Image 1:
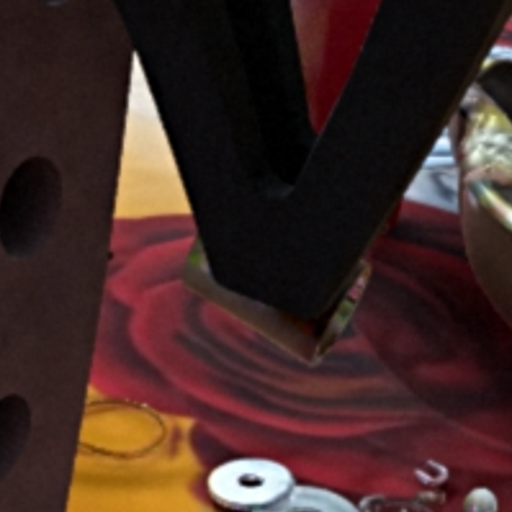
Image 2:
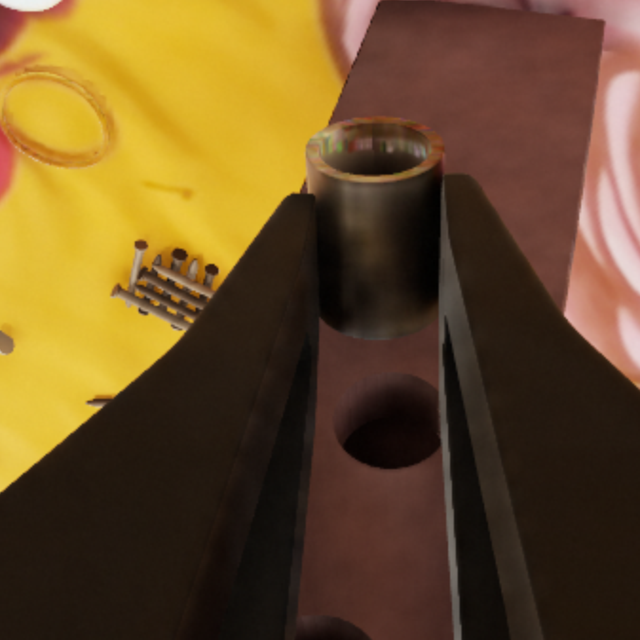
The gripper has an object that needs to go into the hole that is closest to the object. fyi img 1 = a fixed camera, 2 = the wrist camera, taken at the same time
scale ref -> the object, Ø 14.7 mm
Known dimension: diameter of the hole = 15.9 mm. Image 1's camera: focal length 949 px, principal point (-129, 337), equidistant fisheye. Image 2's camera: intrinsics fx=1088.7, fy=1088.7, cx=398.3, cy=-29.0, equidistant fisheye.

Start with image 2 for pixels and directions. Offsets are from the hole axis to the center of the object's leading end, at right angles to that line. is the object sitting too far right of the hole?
no
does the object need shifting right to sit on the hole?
yes
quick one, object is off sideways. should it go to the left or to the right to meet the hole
to the right
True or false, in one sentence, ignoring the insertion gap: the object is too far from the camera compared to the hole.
False, it is not too far from the camera.
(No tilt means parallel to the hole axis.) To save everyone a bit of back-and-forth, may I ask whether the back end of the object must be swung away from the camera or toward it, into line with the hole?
Toward
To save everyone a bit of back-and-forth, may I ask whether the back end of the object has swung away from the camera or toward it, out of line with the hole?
Away
